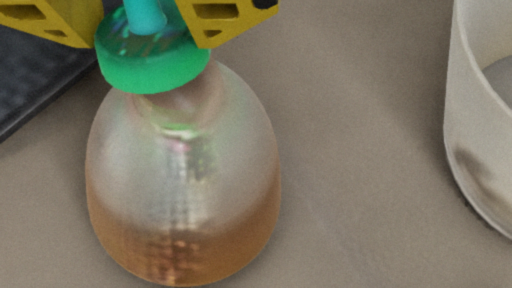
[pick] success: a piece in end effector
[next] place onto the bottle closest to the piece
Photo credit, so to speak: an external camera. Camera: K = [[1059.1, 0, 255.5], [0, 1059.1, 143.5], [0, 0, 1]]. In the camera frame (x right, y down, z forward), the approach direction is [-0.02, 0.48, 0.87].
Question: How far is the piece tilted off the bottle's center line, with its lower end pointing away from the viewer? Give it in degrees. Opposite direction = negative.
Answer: -19.0

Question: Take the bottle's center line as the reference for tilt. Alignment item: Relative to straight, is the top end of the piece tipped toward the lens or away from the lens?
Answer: The top end is tipped 19.0° away from the lens.

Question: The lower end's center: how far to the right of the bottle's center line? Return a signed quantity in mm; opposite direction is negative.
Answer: -5.6

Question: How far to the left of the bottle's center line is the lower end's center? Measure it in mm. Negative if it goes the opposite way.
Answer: 5.6

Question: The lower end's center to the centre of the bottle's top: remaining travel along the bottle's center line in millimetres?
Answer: 6.1 mm

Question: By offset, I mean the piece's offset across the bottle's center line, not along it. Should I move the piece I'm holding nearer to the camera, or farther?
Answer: I should move it nearer.

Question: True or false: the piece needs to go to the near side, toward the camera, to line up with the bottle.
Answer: True

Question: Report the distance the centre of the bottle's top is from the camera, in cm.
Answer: 31.0 cm

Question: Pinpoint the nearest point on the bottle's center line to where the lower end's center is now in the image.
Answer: (176, 62)

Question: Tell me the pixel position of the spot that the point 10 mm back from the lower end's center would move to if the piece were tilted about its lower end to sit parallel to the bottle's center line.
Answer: (154, 39)

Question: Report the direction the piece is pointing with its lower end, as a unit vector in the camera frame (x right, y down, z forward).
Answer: [0.12, 0.73, 0.68]

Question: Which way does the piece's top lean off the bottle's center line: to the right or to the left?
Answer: left

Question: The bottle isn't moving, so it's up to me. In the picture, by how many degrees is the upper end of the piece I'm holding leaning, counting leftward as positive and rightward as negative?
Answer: 6.1°

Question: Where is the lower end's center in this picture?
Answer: (156, 59)

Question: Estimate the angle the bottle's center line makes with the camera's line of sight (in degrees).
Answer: 32.8

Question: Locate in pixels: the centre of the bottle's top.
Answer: (177, 74)

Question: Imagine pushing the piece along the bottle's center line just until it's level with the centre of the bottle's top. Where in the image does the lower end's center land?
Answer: (157, 71)
